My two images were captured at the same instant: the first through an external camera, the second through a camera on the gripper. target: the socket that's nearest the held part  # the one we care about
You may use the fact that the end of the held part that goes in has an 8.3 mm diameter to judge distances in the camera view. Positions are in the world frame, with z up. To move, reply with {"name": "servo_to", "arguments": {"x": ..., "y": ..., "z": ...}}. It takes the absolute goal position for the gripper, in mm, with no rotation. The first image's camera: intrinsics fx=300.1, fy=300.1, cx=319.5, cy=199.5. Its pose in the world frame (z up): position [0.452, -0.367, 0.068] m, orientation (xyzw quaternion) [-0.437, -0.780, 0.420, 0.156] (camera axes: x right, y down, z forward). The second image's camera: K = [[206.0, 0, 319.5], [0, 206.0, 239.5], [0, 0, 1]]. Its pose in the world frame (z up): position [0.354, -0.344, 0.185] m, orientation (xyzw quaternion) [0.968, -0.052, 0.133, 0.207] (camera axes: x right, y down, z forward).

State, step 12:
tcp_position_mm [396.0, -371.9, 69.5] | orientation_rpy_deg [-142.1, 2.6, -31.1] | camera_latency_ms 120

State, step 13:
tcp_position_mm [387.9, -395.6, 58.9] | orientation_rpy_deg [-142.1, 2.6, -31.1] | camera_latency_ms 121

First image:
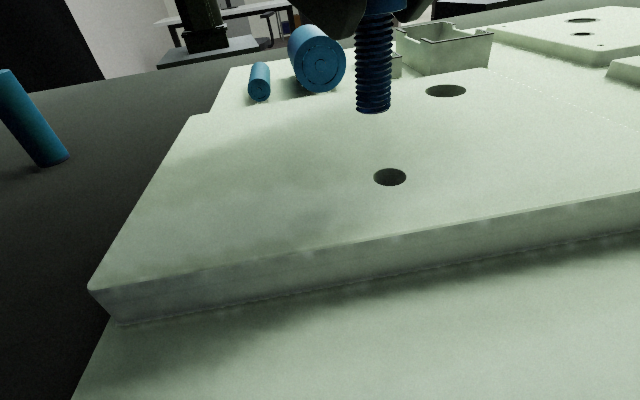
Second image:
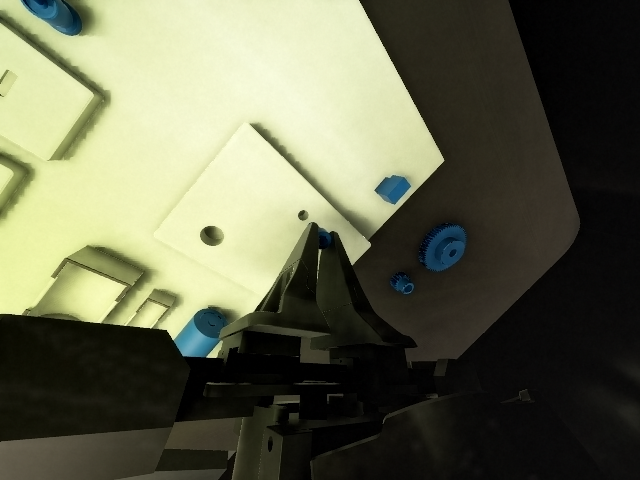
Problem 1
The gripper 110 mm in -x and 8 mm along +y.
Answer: {"name": "servo_to", "arguments": {"x": 277.9, "y": -387.6, "z": 58.9}}

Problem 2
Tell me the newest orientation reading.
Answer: [-142.1, 2.6, -31.1]

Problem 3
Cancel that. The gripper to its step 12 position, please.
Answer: {"name": "servo_to", "arguments": {"x": 396.0, "y": -371.9, "z": 69.5}}
